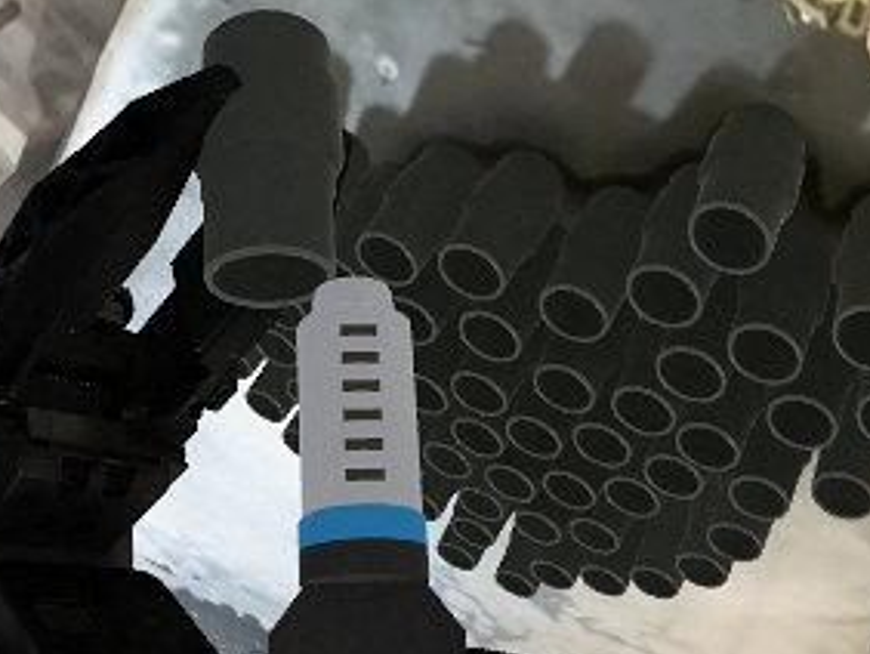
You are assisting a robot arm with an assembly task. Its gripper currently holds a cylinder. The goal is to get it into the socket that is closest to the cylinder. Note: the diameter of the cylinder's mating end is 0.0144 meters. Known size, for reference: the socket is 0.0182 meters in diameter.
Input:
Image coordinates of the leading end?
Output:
(352, 294)

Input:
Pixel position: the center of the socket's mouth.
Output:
(269, 281)

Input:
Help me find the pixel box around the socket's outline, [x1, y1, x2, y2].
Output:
[211, 253, 327, 306]

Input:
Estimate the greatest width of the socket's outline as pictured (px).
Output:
116 px

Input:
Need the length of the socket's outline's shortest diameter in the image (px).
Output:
52 px

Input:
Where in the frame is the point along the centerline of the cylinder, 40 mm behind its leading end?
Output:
(365, 601)

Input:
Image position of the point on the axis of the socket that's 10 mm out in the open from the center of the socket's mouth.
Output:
(270, 337)

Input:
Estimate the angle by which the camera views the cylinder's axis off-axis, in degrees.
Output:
62°

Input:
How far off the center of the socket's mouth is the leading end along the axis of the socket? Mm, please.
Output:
13.8 mm

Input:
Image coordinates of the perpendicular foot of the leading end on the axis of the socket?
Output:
(271, 360)

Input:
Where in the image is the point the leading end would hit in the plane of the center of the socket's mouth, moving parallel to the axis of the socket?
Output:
(346, 206)

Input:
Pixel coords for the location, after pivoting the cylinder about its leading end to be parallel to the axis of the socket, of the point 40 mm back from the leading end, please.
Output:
(366, 601)

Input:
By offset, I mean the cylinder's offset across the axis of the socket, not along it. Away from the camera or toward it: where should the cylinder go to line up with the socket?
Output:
Away from it

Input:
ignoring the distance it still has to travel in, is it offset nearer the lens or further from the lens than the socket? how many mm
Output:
nearer the lens, 21.9 mm

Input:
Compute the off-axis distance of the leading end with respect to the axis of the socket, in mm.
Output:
24.8 mm
